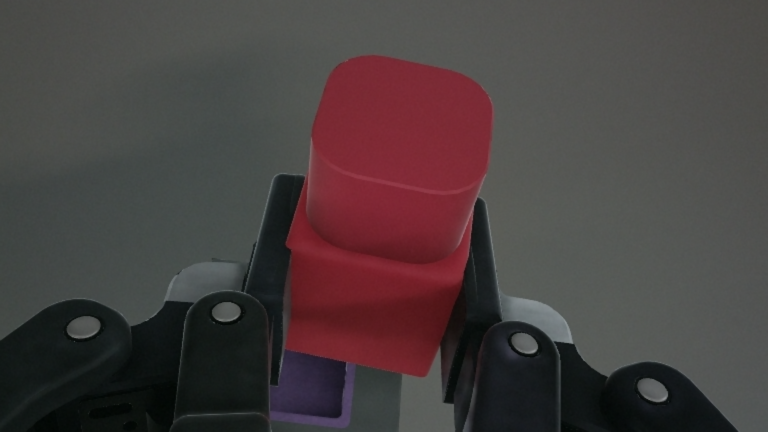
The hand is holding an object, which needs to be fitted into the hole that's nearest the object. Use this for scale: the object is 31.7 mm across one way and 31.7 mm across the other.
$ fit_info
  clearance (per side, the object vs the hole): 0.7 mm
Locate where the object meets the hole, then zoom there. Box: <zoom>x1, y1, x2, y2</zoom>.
<zoom>90, 0, 520, 430</zoom>
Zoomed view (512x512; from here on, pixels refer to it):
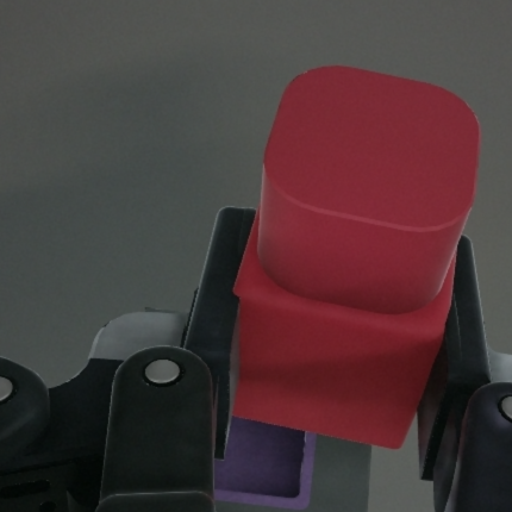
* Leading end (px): [329, 357]
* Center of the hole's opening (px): [231, 416]
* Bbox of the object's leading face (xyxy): [225, 273, 421, 452]
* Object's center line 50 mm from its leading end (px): [368, 179]
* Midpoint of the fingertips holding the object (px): [339, 264]
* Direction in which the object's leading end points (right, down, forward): [-0.13, 0.60, 0.79]
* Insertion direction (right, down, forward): [-0.12, 0.59, 0.80]
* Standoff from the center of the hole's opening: 32.7 mm
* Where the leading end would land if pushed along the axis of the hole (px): [315, 431]
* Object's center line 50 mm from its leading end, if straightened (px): [364, 180]

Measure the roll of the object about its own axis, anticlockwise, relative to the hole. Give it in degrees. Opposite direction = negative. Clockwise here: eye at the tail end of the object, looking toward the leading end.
-5

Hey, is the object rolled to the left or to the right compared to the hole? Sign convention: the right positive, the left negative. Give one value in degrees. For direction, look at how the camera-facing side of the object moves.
-5

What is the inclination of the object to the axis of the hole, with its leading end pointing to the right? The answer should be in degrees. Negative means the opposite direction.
-1

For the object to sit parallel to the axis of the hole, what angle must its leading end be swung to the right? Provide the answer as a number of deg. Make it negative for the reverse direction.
1

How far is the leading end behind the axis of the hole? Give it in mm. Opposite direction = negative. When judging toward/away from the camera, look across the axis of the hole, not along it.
-1.8

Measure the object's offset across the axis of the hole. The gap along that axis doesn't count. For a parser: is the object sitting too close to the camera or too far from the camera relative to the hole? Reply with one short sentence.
It is too close to the camera.

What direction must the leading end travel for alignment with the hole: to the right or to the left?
Left

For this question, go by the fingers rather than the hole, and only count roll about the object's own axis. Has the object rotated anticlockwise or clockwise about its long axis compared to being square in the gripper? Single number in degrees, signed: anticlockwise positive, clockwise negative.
-6
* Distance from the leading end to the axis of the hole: 18.5 mm
